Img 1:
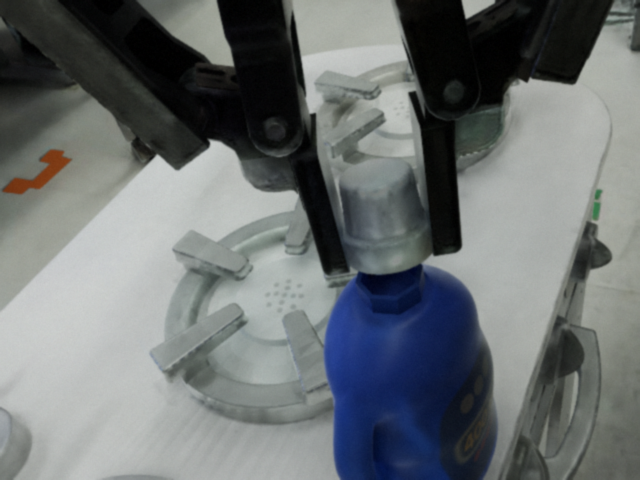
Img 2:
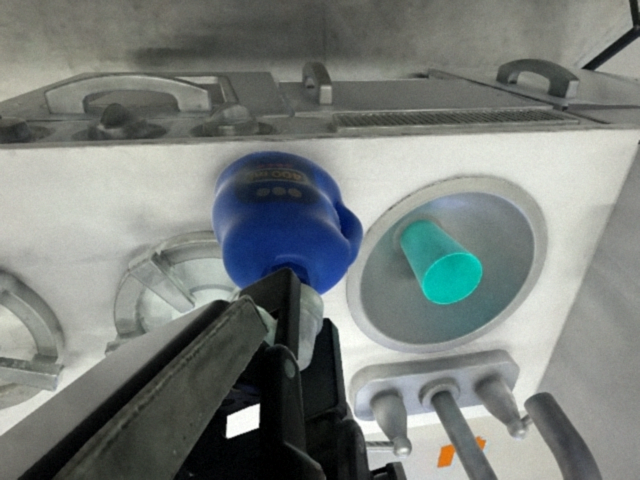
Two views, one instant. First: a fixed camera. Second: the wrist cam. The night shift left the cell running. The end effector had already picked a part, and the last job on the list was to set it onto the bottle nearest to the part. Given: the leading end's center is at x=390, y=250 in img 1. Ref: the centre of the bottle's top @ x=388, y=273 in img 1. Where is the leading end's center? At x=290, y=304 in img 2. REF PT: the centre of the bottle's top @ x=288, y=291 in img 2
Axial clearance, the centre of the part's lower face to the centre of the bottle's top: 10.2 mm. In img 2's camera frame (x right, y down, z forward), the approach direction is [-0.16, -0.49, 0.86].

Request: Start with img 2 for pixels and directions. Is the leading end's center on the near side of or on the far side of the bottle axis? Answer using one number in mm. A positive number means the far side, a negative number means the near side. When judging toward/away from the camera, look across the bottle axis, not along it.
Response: -2.0
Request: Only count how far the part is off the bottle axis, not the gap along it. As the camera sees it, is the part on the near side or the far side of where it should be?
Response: the near side
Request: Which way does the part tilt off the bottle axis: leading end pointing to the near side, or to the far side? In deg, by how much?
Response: 6° to the near side
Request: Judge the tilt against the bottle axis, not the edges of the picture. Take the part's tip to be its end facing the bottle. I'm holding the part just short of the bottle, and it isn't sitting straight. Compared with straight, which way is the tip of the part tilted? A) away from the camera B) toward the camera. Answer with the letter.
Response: B
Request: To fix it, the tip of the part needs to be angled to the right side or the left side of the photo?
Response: It needs to be angled to the left side.
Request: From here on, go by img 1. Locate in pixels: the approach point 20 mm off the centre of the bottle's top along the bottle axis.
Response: x=377, y=223
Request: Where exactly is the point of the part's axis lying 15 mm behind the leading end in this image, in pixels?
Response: x=380, y=201
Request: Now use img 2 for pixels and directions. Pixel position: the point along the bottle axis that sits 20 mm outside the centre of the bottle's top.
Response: x=293, y=326
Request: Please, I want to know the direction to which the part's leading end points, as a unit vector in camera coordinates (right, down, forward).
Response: [0.05, -0.60, 0.80]
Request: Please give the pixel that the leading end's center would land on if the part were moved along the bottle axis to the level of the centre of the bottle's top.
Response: x=288, y=287
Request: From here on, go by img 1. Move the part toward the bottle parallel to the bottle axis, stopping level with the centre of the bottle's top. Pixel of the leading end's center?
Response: x=395, y=275
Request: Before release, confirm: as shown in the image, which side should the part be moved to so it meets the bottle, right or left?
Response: Left
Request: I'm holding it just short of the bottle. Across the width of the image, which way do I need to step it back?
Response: To the left.
